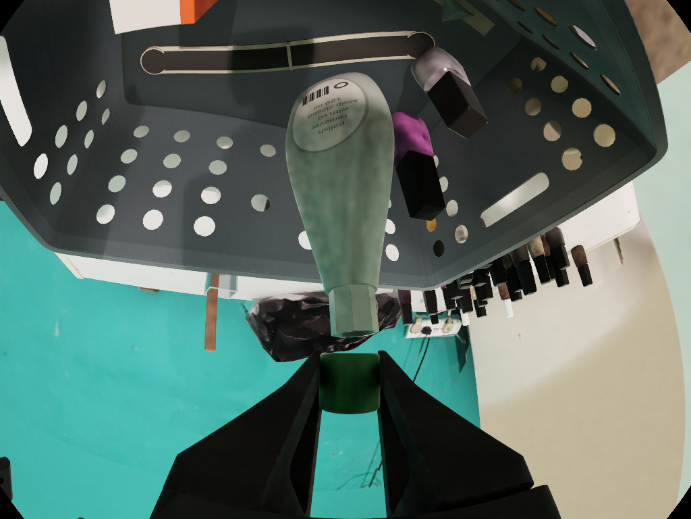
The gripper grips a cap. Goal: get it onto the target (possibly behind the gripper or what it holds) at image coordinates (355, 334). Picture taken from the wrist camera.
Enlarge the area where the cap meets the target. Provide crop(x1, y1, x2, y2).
crop(270, 260, 410, 400)
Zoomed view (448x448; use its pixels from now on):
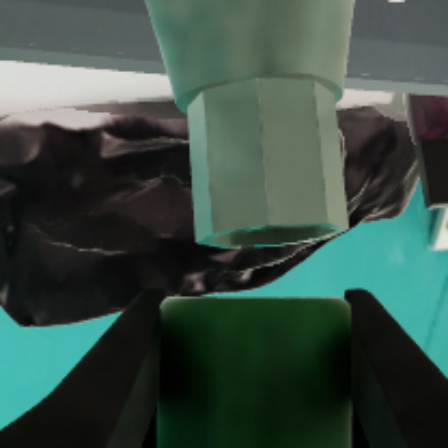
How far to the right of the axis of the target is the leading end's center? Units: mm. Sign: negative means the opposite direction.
-2.6
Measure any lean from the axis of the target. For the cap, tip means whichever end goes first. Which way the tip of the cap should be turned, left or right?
It should be turned to the left.
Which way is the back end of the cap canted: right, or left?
It's canted left.
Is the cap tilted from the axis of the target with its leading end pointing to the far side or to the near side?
Near side
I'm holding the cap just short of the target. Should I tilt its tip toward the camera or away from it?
Away from the camera.
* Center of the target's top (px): (272, 236)
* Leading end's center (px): (255, 297)
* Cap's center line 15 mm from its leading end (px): (254, 421)
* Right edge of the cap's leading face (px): (351, 296)
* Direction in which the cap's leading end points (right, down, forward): [0.01, -0.95, 0.33]
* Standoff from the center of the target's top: 6.8 mm
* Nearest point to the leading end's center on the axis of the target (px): (277, 293)
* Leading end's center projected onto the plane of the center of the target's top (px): (250, 241)
